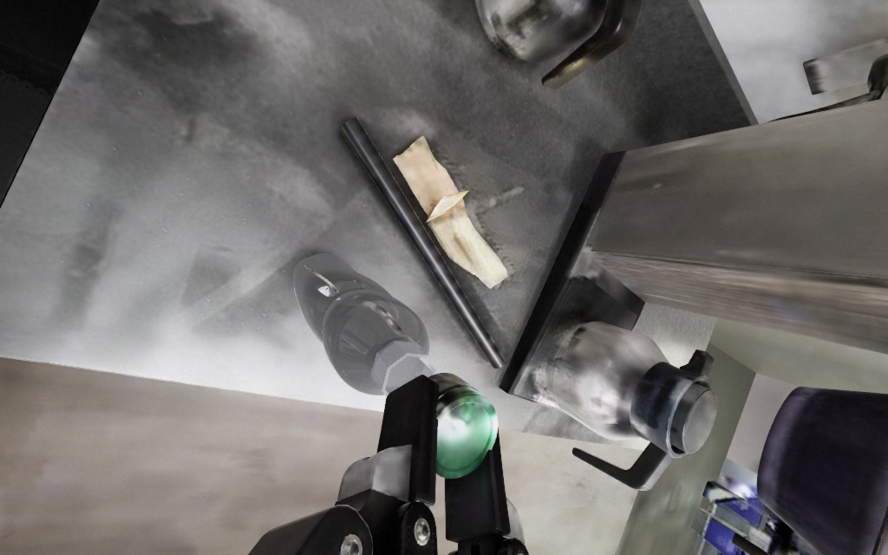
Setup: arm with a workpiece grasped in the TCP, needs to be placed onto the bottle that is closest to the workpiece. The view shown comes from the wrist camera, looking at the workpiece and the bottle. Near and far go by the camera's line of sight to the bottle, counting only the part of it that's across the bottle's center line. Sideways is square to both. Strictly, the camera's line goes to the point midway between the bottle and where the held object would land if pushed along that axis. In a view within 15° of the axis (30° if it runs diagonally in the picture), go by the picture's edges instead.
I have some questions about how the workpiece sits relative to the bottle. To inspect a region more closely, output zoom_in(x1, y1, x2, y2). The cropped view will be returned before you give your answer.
zoom_in(320, 330, 480, 490)
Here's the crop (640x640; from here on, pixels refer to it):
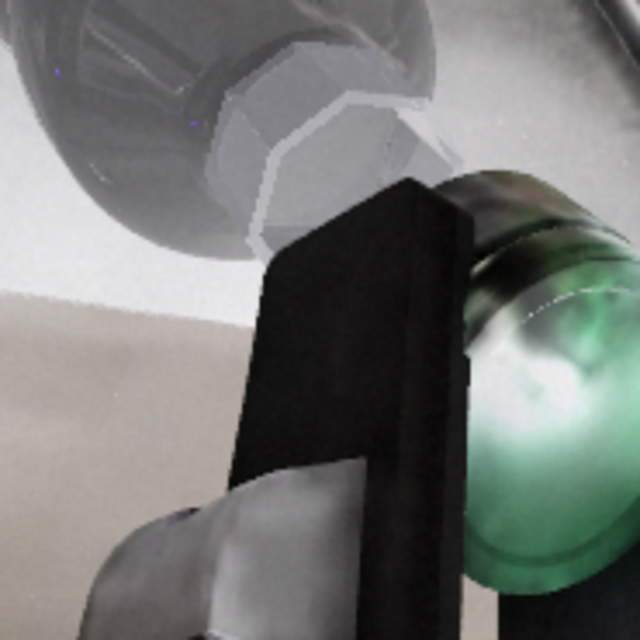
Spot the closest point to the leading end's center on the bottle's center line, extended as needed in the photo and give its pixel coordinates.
[416, 266]
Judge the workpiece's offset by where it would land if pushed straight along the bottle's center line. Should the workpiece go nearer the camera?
Yes
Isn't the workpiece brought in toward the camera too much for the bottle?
No
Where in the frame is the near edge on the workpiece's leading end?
[384, 220]
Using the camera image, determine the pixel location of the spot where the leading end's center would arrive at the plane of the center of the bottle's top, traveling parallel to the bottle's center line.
[410, 250]
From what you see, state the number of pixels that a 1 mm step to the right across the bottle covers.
9.8
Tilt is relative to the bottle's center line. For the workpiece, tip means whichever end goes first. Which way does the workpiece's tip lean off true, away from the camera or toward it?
Away
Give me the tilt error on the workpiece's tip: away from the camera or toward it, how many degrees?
Away from the camera, 3°
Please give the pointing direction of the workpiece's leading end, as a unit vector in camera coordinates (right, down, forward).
[-0.47, -0.09, 0.88]
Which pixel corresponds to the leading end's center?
[469, 319]
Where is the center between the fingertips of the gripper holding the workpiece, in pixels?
[493, 307]
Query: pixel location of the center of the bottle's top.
[360, 201]
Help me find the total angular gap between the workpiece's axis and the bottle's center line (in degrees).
4°
